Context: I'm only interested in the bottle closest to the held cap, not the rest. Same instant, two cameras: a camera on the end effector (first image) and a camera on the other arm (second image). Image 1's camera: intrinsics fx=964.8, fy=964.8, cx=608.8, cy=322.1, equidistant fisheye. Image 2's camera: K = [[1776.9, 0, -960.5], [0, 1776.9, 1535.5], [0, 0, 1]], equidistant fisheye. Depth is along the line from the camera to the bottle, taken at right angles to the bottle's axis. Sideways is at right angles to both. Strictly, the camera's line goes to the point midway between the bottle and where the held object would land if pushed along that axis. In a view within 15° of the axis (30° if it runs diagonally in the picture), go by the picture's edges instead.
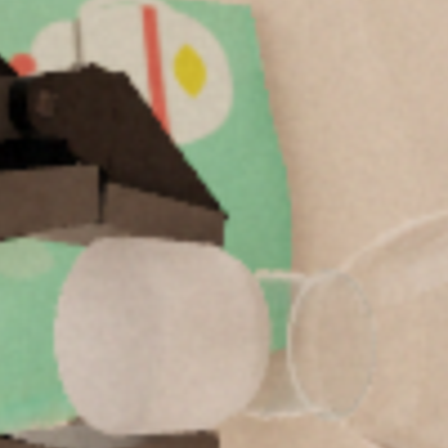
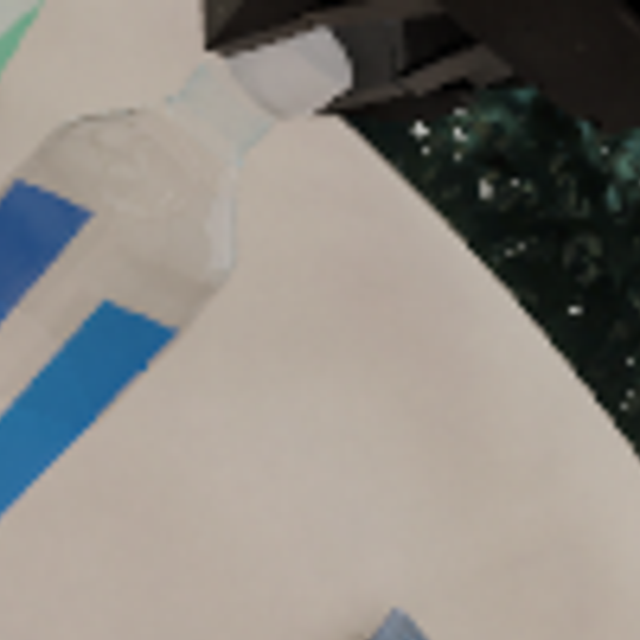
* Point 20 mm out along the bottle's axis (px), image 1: (156, 344)
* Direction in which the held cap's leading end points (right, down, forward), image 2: [-0.19, -0.07, 0.98]
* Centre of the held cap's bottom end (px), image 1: (214, 335)
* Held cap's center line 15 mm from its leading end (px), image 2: (292, 54)
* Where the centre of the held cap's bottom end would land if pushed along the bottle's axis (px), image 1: (256, 336)
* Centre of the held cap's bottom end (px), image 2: (257, 78)
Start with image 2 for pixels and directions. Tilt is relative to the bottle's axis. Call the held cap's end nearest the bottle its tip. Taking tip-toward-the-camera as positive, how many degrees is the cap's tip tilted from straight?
-12 degrees
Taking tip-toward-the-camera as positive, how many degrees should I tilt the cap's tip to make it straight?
12 degrees
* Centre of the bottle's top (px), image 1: (256, 344)
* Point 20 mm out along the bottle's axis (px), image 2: (275, 50)
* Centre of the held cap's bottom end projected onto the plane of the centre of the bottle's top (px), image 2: (240, 98)
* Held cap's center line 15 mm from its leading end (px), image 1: (149, 335)
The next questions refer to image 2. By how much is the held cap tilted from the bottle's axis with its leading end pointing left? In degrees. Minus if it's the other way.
10
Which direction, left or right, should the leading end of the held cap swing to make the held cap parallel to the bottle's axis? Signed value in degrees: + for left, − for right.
-10
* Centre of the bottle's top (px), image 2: (236, 95)
